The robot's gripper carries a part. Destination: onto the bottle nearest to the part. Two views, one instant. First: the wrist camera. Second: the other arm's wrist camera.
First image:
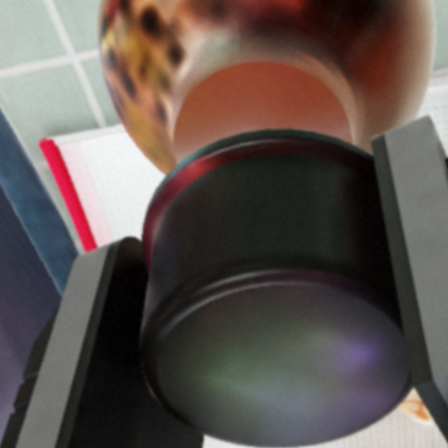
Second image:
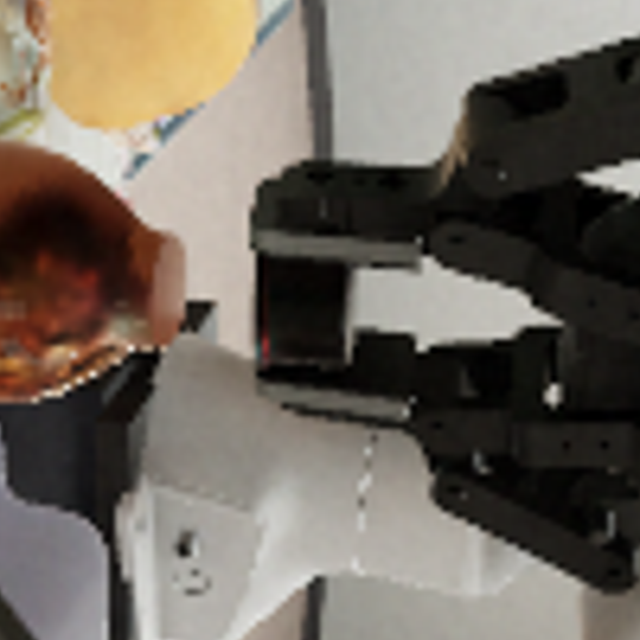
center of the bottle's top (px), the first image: (263, 147)
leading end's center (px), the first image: (280, 241)
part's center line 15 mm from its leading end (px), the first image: (283, 331)
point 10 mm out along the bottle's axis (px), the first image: (261, 181)
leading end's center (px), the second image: (262, 290)
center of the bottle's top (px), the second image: (170, 291)
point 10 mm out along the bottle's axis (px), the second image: (210, 296)
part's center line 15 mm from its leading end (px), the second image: (327, 295)
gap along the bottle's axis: 22.0 mm
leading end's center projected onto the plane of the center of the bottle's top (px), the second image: (172, 278)
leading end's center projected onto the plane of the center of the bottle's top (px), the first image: (280, 158)
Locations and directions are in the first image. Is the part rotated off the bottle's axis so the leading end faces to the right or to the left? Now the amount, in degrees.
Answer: left, 2°
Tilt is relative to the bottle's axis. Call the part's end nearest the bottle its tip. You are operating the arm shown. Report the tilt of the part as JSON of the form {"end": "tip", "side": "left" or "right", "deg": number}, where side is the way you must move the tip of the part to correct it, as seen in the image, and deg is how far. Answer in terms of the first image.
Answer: {"end": "tip", "side": "right", "deg": 2}
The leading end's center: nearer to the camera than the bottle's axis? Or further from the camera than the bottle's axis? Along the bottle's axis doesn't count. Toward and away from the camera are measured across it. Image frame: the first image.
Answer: further
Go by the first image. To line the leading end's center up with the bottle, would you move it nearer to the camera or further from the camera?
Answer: nearer
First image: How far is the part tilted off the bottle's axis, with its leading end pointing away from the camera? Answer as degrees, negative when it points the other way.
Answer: -7
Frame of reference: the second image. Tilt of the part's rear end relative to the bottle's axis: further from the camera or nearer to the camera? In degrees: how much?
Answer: further, 7°
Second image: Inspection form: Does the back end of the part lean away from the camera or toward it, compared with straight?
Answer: The back end leans 7° away from the camera.
